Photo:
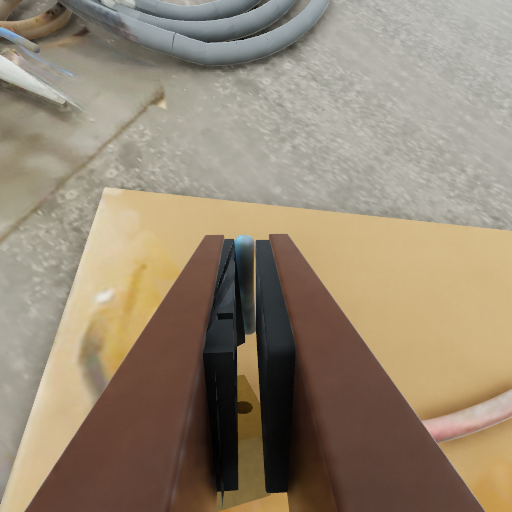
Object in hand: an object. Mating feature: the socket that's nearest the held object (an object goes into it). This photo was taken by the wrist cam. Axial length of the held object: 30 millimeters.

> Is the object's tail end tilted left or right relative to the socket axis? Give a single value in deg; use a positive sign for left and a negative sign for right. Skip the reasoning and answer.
5
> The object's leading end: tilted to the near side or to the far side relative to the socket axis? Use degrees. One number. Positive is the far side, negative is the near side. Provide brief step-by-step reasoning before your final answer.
If it were straight, the object would be seen about 66° from end-on
It's seen about 44° from end-on
Its tail end leans 66 - 44 = 22° to the near side, so its leading end points to the far side
=> 22
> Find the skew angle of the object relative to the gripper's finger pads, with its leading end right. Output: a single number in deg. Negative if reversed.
1
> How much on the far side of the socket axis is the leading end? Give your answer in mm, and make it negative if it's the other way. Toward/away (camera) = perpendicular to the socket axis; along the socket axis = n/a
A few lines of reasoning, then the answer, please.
Leading end at [248, 331], socket at [243, 407]
Gap along the axis ≈ 25.3 mm
Pushed straight in, it lands at [242, 411]
Its miss has a component of 4.1 px to the near side
Scale that way ≈ 2.32 px/mm
Offset = 4.1 / 2.32 = 1.8 mm
=> -1.8
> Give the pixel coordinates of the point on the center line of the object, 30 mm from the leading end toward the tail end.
[243, 237]
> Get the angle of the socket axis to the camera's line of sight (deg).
53 degrees
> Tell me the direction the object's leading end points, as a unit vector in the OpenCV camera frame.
[0.02, 0.85, 0.53]
